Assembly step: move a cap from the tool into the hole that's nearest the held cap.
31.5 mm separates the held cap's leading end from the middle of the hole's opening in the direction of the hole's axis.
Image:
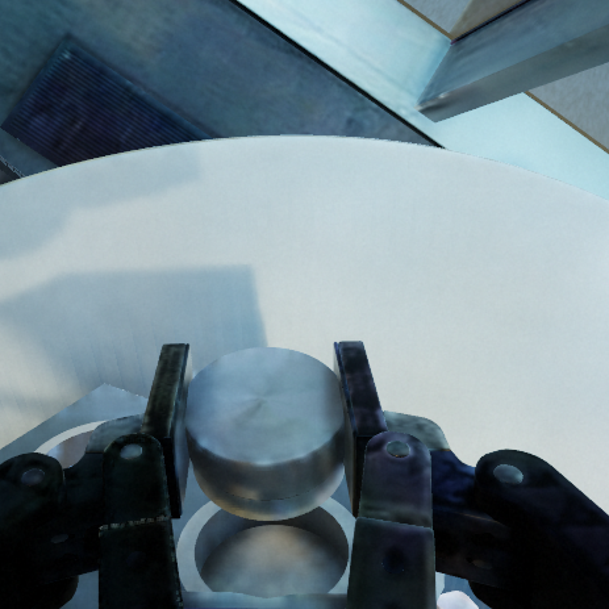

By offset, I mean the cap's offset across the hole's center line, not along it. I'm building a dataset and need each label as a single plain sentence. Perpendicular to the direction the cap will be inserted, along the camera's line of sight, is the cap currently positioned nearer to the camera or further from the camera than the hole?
It is positioned nearer to the camera.

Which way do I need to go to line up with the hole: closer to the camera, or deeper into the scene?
Deeper into the scene.

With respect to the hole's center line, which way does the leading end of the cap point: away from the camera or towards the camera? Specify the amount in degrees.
11° away

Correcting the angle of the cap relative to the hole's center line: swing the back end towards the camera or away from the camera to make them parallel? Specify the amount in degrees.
11° away

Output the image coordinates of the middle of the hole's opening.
(270, 546)

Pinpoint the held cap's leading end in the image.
(268, 454)

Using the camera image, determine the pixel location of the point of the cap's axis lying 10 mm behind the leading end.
(265, 423)

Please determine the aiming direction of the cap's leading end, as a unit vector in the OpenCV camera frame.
[0.11, 0.90, 0.41]

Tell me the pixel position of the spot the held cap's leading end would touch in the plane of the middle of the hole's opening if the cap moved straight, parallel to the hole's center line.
(277, 561)
